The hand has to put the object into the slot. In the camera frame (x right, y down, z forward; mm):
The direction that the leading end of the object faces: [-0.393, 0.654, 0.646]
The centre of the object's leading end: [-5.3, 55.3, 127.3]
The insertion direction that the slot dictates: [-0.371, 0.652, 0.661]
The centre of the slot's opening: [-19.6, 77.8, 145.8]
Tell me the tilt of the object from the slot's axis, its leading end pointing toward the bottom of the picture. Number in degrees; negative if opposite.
1
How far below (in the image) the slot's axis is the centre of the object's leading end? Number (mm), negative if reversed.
-3.0
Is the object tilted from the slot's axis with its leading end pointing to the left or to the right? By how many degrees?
left, 1°
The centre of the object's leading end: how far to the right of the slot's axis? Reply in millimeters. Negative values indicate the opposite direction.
2.5
